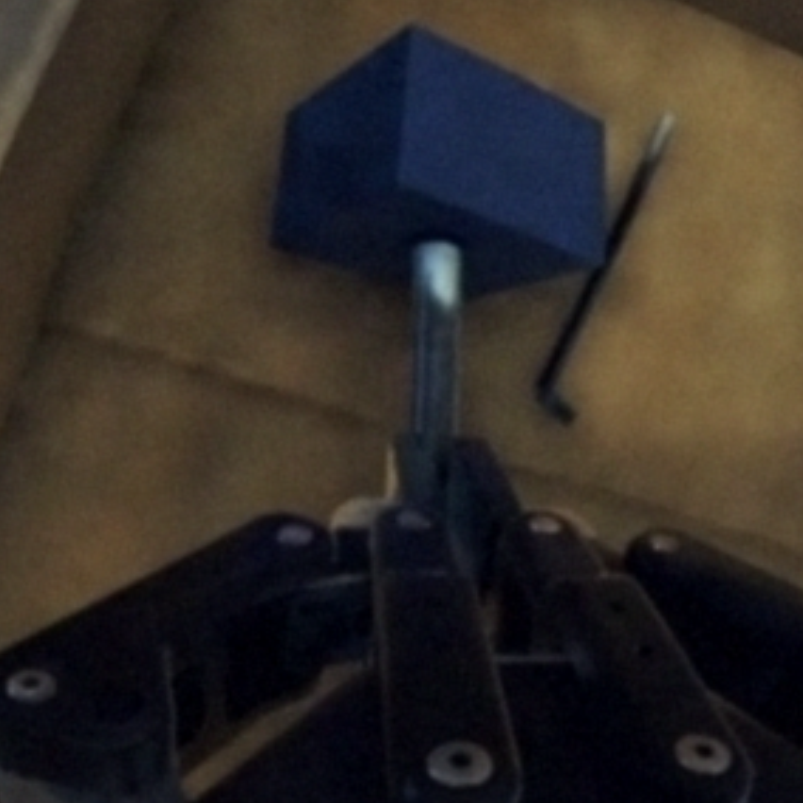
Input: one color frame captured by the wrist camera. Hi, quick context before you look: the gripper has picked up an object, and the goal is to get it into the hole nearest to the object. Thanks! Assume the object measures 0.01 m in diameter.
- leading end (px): (436, 249)
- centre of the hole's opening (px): (437, 242)
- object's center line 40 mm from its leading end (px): (432, 432)
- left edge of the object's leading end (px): (413, 249)
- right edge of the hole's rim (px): (469, 245)
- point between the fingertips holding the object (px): (432, 479)
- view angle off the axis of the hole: 69.3°
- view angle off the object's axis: 69.6°
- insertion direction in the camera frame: [0.11, -0.98, 0.15]
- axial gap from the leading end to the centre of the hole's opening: 2 mm
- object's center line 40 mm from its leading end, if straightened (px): (420, 432)
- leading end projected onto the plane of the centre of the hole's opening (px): (437, 239)
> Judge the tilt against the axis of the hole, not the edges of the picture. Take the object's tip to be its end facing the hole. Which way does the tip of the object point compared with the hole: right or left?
Left
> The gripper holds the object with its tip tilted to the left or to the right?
The tip is tilted to the left.
